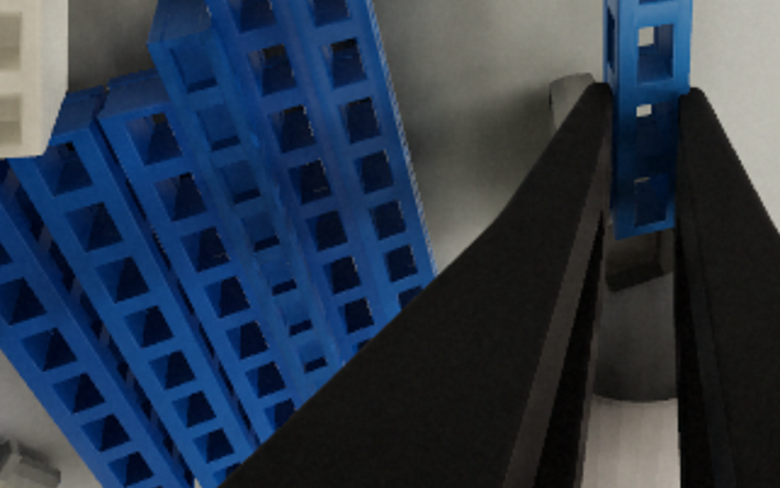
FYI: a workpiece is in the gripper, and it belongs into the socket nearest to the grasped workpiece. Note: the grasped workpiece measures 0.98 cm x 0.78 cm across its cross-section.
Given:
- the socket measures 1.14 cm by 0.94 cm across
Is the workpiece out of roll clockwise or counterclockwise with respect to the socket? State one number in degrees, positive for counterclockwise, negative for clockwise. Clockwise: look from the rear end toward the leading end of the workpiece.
-4

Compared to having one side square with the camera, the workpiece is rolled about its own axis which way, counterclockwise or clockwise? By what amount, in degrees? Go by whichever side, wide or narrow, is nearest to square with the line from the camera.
counterclockwise, 18 deg

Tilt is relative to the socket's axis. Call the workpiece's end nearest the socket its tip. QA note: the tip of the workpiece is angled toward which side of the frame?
Right

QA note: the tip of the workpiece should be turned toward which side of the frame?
Left

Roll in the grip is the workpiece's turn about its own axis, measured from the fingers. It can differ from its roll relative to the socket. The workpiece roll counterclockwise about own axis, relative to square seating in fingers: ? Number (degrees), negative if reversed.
19

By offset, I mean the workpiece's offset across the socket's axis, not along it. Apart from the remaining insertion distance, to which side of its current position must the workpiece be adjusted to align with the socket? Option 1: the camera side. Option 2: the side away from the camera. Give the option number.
1

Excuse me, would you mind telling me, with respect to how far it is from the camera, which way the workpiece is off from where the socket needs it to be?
Too far from the camera

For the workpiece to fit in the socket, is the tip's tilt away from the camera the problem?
No

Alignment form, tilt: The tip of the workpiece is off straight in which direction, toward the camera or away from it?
The tip is off straight by 7° toward the camera.

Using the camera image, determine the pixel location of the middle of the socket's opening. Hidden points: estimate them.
(637, 248)

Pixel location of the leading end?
(641, 211)

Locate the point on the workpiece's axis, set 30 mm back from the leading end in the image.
(646, 30)

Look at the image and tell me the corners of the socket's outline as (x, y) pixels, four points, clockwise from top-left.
(589, 231), (662, 208), (688, 267), (610, 294)

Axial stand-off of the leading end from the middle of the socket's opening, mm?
4.2 mm

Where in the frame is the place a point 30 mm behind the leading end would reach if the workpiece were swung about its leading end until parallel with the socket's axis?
(653, 51)

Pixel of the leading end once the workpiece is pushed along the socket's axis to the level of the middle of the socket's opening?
(640, 231)
